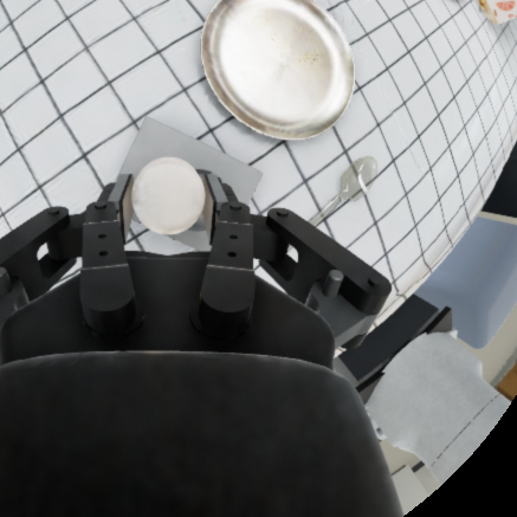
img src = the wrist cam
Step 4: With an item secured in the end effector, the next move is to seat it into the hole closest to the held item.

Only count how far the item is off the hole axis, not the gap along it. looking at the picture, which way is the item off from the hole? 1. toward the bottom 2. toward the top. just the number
2
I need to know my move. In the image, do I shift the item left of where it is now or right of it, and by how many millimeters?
Right of it, 20.1 mm
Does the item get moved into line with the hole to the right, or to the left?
right
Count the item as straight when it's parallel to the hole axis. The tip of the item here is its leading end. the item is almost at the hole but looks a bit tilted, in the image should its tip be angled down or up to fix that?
its tip should be angled down.
